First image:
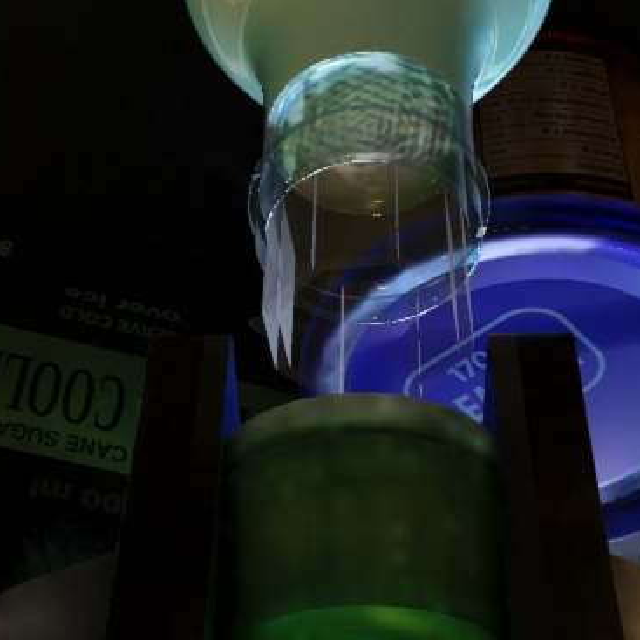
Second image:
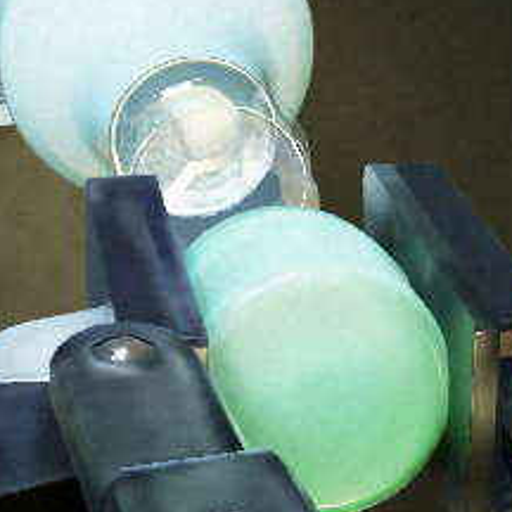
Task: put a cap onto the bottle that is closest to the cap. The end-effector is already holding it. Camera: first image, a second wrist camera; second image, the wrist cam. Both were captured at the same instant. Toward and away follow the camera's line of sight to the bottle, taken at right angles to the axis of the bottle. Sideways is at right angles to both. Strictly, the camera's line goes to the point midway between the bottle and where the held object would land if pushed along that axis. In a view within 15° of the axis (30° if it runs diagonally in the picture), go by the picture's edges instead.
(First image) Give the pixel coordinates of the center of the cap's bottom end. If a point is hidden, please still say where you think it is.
(359, 475)
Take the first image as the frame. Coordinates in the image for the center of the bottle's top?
(368, 332)
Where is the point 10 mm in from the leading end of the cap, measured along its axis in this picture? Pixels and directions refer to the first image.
(362, 580)
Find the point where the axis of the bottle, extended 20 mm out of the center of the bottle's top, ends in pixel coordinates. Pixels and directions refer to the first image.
(369, 492)
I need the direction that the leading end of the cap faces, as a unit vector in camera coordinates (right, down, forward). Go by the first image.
[0.04, -0.77, 0.63]
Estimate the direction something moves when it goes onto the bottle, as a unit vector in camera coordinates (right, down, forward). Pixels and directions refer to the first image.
[0.07, -0.66, 0.75]
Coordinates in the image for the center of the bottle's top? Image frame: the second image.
(236, 235)
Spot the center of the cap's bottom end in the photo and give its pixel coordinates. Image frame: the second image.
(279, 327)
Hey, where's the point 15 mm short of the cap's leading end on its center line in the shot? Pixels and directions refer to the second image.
(308, 376)
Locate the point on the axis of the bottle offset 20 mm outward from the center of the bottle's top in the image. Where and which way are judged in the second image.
(271, 315)
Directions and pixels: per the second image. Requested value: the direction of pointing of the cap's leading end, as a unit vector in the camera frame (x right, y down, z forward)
[-0.02, -0.19, 0.98]
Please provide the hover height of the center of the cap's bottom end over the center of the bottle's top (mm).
19.5
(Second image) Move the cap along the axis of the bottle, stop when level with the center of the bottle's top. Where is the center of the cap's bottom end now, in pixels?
(243, 248)
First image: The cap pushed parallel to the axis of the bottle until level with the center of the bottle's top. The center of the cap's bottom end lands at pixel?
(359, 319)
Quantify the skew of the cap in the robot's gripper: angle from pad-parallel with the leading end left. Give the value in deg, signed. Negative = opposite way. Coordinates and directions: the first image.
1.0
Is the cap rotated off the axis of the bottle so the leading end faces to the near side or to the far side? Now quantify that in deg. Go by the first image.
9.7° to the near side
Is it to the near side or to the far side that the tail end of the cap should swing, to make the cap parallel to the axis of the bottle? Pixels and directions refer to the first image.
near side
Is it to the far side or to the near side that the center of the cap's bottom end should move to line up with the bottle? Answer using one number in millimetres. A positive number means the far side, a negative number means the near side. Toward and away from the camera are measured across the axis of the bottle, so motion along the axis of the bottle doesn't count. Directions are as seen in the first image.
1.7
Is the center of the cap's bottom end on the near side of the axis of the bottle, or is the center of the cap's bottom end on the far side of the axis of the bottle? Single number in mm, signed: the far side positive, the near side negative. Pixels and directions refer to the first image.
-1.7
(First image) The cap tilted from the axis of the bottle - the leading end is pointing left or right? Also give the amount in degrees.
1.3° left
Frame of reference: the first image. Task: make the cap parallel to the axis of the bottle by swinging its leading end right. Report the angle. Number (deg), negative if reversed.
1.3
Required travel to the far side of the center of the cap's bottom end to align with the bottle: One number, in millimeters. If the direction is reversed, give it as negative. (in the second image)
-1.9
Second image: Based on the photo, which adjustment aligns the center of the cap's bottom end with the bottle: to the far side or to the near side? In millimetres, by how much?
1.9 mm to the near side
